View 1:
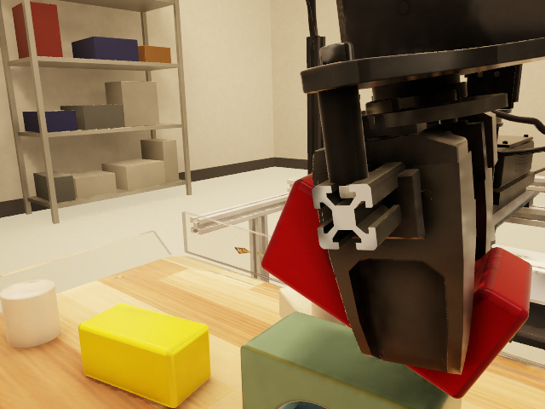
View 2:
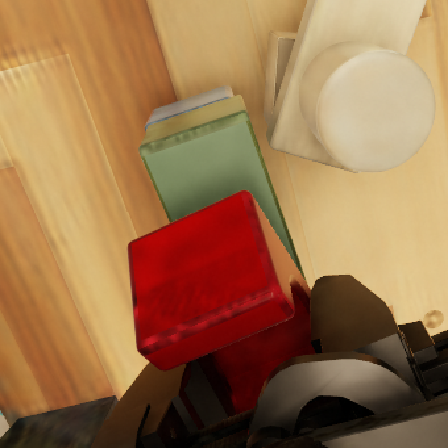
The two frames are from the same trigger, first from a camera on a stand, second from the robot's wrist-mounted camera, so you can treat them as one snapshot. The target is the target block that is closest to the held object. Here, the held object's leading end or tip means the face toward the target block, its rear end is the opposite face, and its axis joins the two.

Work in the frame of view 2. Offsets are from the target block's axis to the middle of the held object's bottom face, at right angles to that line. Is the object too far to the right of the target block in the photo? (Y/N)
Y
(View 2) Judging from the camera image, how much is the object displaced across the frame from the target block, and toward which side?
0.8 mm toward the right
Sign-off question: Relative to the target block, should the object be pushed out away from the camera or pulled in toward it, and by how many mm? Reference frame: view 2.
In toward the camera, 7.0 mm
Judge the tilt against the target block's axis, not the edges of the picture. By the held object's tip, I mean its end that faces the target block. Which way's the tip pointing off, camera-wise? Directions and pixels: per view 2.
Toward the camera.
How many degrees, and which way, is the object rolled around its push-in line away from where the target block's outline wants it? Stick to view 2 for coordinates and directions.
7° counterclockwise.
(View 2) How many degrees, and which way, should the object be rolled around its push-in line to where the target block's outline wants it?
7° clockwise.
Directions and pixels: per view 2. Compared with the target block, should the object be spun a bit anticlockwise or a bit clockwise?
clockwise
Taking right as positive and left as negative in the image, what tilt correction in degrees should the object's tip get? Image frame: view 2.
7°
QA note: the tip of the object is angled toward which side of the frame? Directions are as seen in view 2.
Left
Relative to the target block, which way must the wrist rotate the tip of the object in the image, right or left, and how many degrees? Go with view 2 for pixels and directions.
Right, 7 degrees
